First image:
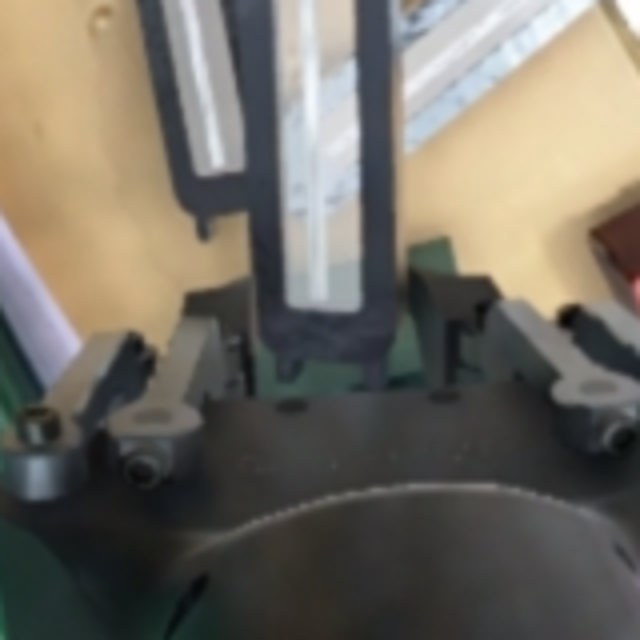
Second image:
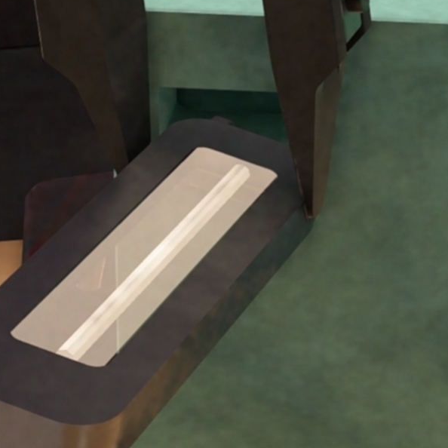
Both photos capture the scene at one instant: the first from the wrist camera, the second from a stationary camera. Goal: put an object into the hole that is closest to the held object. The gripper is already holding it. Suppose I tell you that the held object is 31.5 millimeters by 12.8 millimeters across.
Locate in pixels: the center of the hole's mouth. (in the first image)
(360, 397)

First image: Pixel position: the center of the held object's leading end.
(333, 380)

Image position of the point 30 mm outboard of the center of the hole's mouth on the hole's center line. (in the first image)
(324, 274)

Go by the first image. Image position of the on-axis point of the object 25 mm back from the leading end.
(330, 275)

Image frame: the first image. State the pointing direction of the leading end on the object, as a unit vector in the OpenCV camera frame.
[0.05, 0.99, 0.15]

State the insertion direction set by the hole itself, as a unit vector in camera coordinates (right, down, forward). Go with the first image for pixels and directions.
[0.28, 0.95, 0.12]

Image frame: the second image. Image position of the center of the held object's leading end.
(267, 151)

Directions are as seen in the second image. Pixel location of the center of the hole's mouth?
(242, 124)

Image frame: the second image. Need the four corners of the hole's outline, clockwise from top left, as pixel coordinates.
(159, 86), (327, 94), (326, 162), (159, 154)

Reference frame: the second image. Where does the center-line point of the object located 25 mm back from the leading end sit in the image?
(222, 199)

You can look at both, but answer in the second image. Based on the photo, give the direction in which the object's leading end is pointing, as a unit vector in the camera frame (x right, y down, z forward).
[0.32, -0.37, 0.87]

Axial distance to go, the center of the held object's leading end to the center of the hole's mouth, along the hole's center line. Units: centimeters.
0.39 cm

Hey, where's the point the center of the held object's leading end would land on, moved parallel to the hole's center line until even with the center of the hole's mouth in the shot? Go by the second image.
(269, 144)

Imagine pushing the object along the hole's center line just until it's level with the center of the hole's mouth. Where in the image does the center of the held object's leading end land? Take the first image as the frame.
(337, 395)

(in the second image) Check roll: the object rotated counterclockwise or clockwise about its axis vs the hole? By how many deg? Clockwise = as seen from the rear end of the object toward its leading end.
Clockwise, 11°

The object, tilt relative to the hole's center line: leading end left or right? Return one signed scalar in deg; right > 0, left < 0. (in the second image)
13

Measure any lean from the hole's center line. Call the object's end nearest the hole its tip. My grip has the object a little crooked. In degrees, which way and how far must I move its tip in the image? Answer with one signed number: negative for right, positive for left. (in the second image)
13°

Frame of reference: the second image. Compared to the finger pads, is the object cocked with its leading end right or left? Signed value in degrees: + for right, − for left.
0

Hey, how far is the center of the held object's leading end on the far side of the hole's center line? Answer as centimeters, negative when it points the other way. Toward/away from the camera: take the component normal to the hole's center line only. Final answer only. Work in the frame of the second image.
0.24

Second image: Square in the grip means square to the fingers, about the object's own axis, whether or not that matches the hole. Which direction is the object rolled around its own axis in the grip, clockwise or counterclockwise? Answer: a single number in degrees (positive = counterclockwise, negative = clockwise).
-18

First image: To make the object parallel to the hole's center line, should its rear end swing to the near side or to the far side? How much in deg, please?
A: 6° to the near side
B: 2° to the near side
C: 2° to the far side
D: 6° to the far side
C
